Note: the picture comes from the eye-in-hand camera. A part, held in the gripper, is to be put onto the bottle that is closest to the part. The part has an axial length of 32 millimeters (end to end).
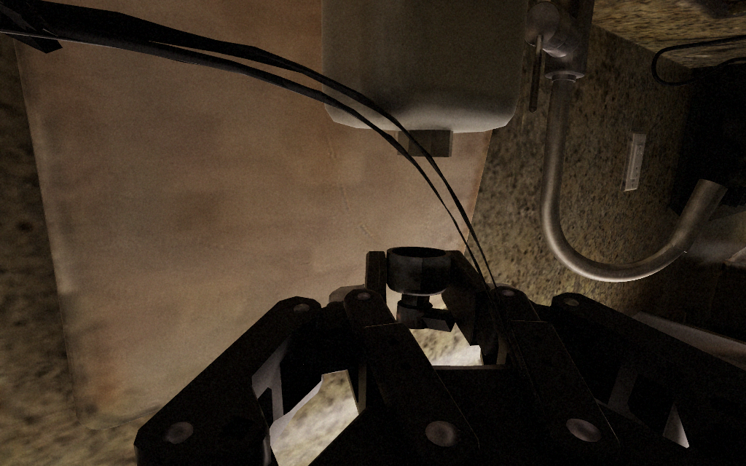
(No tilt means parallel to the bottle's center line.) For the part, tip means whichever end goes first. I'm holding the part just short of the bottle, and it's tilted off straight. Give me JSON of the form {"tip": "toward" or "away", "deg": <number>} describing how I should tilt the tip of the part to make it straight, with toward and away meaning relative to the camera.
{"tip": "toward", "deg": 3}
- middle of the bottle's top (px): [424, 155]
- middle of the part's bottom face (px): [418, 250]
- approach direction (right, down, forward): [0.03, -0.97, -0.22]
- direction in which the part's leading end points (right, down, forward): [0.05, -0.98, -0.17]
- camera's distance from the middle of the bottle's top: 15.0 cm
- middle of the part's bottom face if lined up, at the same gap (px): [418, 253]
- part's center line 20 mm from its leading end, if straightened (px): [416, 298]
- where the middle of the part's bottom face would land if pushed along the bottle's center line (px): [424, 155]
